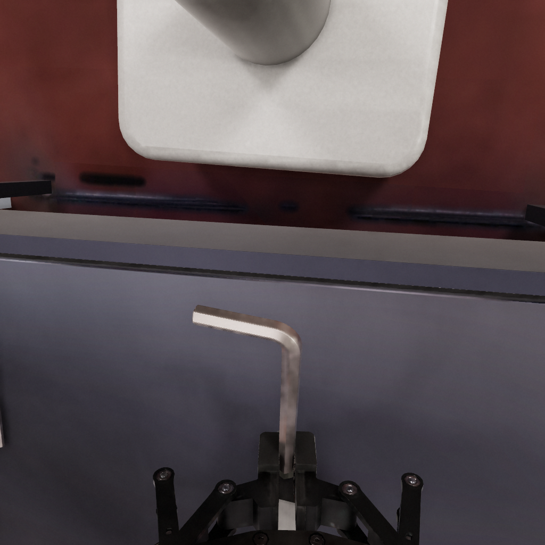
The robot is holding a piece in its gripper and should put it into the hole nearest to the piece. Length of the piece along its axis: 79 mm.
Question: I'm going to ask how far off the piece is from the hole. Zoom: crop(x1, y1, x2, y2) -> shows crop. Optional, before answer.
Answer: crop(250, 390, 390, 530)
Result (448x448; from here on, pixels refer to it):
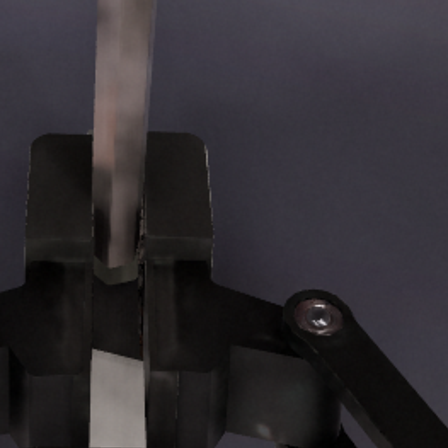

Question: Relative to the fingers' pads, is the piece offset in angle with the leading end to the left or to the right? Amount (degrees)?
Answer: 0 deg

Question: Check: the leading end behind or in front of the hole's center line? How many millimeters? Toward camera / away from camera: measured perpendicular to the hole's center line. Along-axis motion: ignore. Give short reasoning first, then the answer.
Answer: Leading end at (114, 245), hole at (115, 261)
Gap along the axis ≈ 9.2 mm
Pushed straight in, it lands at (113, 297)
Its miss has a component of 36.0 px toward the viewer
Scale that way ≈ 6.78 px/mm
Offset = 36.0 / 6.78 = 5.3 mm
=> 5.3 mm in front

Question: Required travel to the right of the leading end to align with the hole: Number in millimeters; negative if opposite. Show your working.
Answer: Leading end at (114, 245), hole at (115, 261)
Gap along the axis ≈ 9.2 mm
Pushed straight in, it lands at (113, 297)
Its miss has a component of 0.7 px to the left
Scale that way ≈ 7.92 px/mm
Offset = 0.7 / 7.92 = 0.1 mm
=> 0.1

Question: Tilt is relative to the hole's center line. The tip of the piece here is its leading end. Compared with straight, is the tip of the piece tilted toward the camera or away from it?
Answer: The tip is tilted 14° away from the camera.

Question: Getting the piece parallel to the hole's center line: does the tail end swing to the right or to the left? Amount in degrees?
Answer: 1 deg left
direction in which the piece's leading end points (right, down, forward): [-0.01, 0.77, 0.64]
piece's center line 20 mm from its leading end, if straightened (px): (118, 124)
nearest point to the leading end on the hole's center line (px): (116, 210)
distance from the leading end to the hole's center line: 5.3 mm
